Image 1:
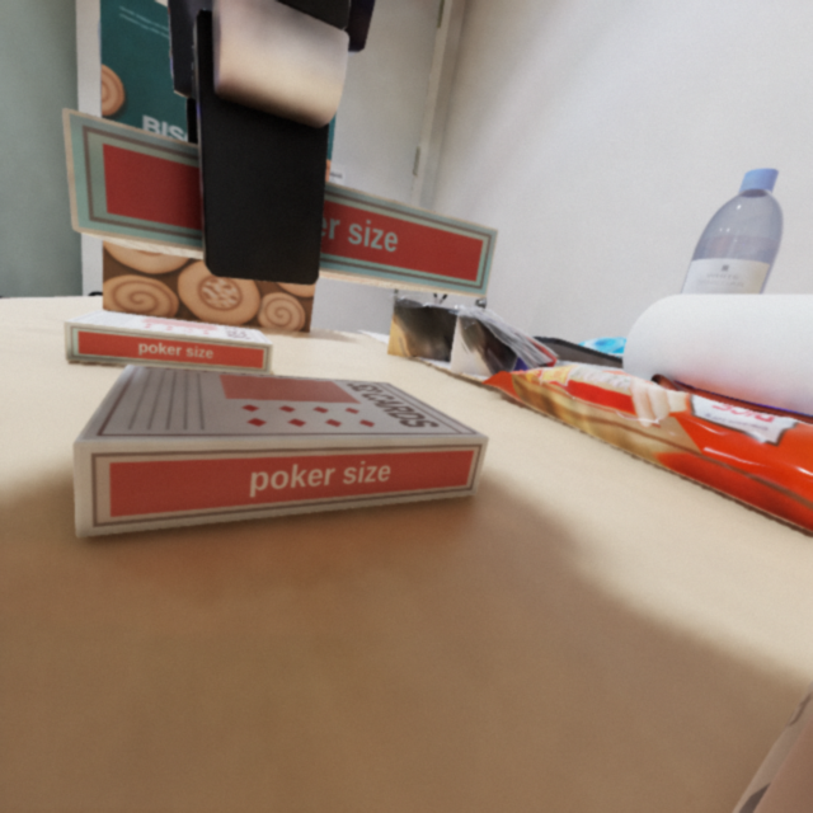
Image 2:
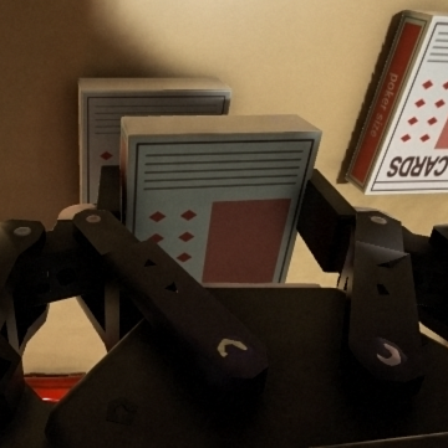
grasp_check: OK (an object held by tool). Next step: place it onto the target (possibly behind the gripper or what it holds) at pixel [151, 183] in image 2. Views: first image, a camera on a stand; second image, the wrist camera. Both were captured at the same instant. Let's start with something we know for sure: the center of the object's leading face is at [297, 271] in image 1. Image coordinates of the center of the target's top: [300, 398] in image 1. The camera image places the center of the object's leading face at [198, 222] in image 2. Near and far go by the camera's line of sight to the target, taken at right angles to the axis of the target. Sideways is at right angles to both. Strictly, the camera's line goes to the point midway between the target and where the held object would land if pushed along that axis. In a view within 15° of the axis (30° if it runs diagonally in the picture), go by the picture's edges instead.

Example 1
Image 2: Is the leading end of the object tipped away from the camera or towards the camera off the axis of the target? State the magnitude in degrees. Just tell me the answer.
Away, 3°

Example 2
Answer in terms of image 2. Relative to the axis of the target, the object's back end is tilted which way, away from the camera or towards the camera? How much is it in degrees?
Towards, 3°
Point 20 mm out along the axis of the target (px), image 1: [308, 329]
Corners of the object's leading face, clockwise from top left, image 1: [71, 231], [487, 298], [387, 288], [124, 247]
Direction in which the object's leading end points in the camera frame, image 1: [-0.14, 0.95, 0.27]
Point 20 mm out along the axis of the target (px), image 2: [161, 206]
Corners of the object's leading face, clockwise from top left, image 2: [120, 115], [297, 113], [256, 301], [115, 313]
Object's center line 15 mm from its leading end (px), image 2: [210, 243]
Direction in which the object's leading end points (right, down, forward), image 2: [-0.15, -0.45, 0.88]
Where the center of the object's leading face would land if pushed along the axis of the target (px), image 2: [176, 179]
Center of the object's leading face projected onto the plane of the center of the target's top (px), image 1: [286, 388]

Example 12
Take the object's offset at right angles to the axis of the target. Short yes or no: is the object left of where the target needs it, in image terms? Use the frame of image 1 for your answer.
Yes

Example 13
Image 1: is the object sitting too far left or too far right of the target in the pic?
too far left
